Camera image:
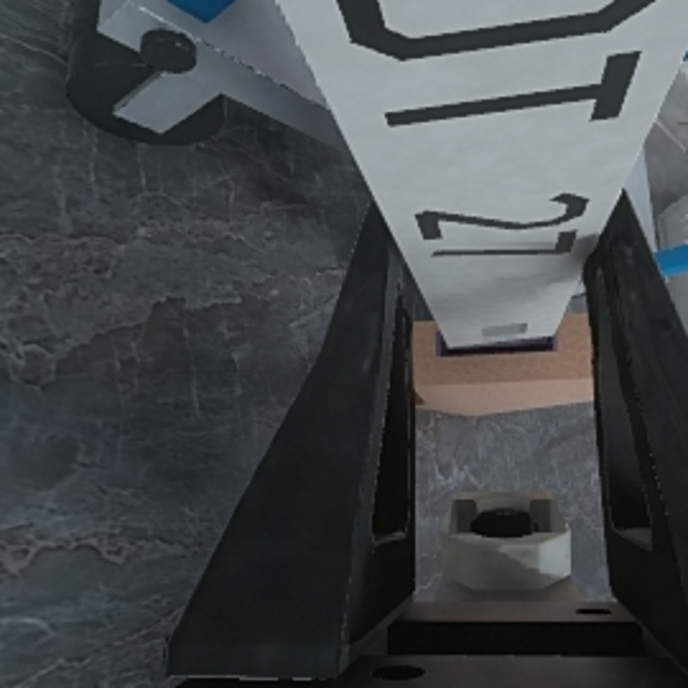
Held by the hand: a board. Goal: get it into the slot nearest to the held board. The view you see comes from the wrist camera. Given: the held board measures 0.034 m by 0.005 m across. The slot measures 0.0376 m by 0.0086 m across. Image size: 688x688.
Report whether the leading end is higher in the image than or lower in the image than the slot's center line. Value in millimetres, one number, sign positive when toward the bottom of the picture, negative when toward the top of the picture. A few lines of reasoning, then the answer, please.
Leading end at [499, 333], slot at [495, 341]
Gap along the axis ≈ 10.5 mm
Pushed straight in, it lands at [500, 341]
Its miss has a component of 0.5 px toward the bottom of the picture
Scale that way ≈ 2.89 px/mm
Offset = 0.5 / 2.89 = 0.2 mm
Final answer: +0.2
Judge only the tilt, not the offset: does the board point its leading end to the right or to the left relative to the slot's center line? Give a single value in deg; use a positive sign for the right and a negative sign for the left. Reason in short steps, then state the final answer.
Leading end at [499, 333]
50 mm back along its center line: [500, 300]
If it were straight, that would be at [495, 285]
The difference has a component of 3.9 px to the right
At about 4.0 px/mm, that's 3.9 / 4.0 = 1.0 mm
Its tail end leans asin(1.0 / 50) = 1° that way, so its leading end points to the left
Final answer: -1
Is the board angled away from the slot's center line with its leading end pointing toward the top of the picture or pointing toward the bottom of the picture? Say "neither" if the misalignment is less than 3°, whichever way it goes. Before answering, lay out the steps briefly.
Leading end at [499, 333]
50 mm back along its center line: [500, 300]
If it were straight, that would be at [495, 285]
The difference has a component of 15.1 px toward the bottom of the picture
At about 3.8 px/mm, that's 15.1 / 3.8 = 4.0 mm
Its tail end leans asin(4.0 / 50) = 5° that way, so its leading end points toward the top of the picture
Final answer: Up
